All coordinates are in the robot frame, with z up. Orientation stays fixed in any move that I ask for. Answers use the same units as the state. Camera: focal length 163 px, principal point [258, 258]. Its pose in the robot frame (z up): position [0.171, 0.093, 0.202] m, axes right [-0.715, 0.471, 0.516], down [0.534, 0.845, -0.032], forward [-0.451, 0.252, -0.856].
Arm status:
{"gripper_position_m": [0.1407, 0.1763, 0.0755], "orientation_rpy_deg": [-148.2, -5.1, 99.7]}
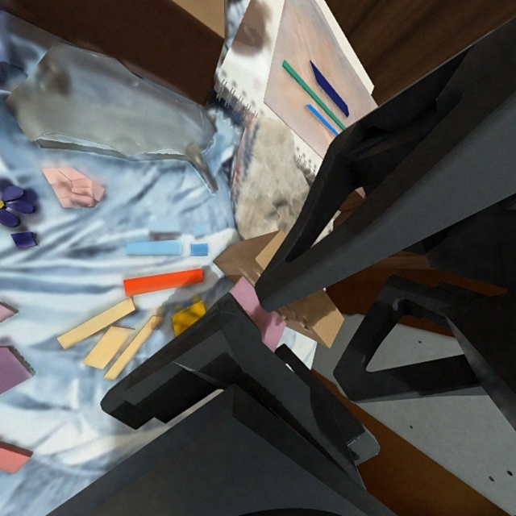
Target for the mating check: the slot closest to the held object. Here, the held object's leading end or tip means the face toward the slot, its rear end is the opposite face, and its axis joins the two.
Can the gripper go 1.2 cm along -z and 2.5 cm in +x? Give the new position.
[0.1657, 0.1763, 0.0635]
